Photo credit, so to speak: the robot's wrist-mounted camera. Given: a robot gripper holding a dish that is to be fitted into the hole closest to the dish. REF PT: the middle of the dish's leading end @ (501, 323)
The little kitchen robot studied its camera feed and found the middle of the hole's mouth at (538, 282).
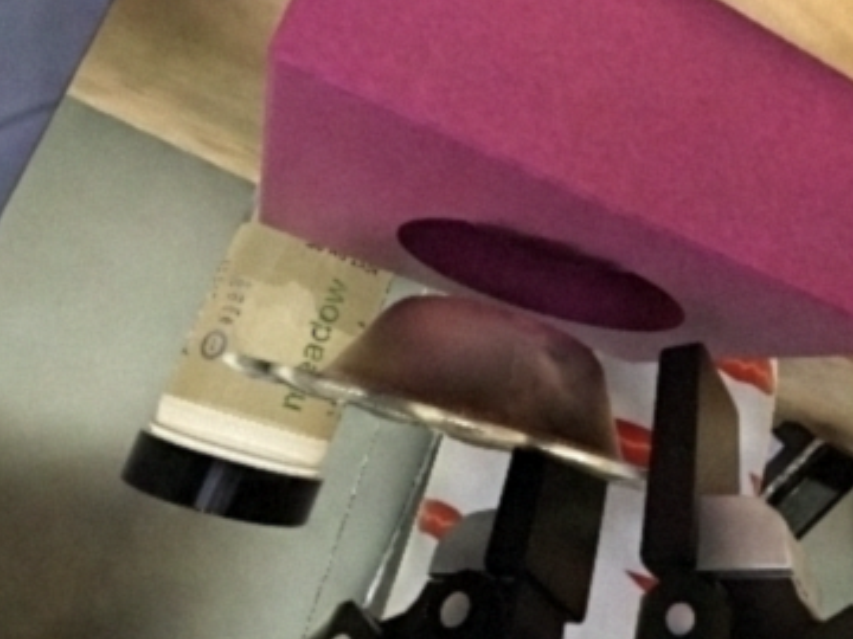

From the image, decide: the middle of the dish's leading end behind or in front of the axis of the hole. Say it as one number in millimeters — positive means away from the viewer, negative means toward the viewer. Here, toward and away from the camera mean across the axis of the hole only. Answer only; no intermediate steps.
+3

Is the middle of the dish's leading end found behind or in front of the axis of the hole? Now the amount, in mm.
3 mm behind

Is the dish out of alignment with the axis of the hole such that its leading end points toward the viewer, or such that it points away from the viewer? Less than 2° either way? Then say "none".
none

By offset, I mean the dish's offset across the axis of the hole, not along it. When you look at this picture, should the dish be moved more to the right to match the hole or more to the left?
right

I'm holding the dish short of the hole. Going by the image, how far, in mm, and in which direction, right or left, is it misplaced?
5 mm, left

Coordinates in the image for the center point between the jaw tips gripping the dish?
(637, 389)

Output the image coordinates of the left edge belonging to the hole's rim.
(396, 237)

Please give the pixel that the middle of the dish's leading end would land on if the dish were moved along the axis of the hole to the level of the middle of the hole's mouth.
(515, 278)

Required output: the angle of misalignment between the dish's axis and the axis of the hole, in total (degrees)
1
